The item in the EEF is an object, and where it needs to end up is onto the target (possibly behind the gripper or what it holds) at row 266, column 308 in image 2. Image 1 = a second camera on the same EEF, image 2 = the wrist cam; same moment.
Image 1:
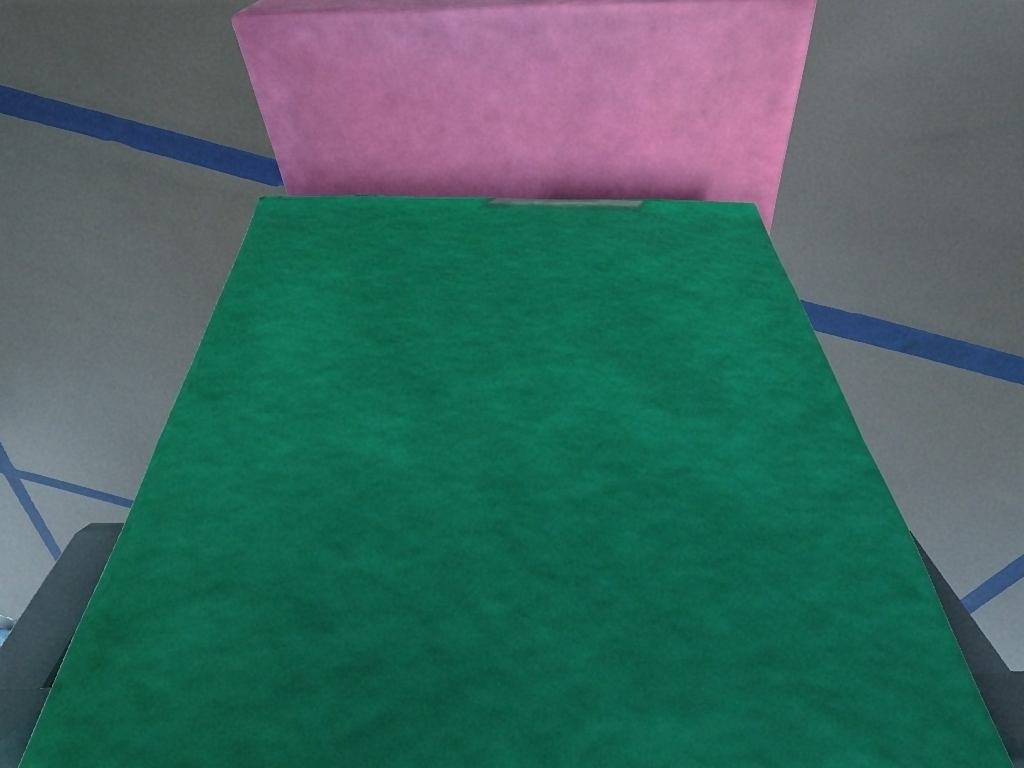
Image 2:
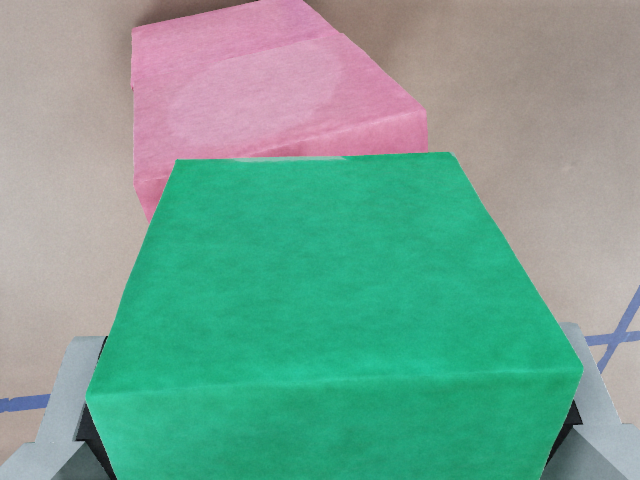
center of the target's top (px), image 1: (519, 269)
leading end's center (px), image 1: (505, 391)
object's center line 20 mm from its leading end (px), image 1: (513, 539)
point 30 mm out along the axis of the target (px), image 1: (460, 449)
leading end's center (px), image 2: (317, 277)
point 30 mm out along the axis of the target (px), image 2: (348, 366)
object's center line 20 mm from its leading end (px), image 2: (318, 353)
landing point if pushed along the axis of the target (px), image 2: (301, 237)
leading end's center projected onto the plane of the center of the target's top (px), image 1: (526, 319)
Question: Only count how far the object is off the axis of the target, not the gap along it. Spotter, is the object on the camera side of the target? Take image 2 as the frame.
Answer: Yes
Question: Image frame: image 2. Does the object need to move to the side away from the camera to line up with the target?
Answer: Yes
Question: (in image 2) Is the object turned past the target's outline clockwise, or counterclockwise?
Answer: clockwise
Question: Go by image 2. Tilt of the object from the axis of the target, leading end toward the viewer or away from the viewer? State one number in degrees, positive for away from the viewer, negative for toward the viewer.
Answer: +5
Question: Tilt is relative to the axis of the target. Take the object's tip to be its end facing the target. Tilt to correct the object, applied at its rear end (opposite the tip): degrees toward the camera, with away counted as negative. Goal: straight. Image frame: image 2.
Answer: -5°
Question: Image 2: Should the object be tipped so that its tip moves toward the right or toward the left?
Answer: Its tip should move toward the left.
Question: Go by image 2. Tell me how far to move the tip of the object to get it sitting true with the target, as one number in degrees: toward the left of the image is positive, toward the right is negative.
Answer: 13°
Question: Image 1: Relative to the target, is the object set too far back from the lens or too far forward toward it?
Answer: Too far back from the lens, 7 mm.
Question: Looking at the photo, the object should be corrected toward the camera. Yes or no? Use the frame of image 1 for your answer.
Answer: Yes
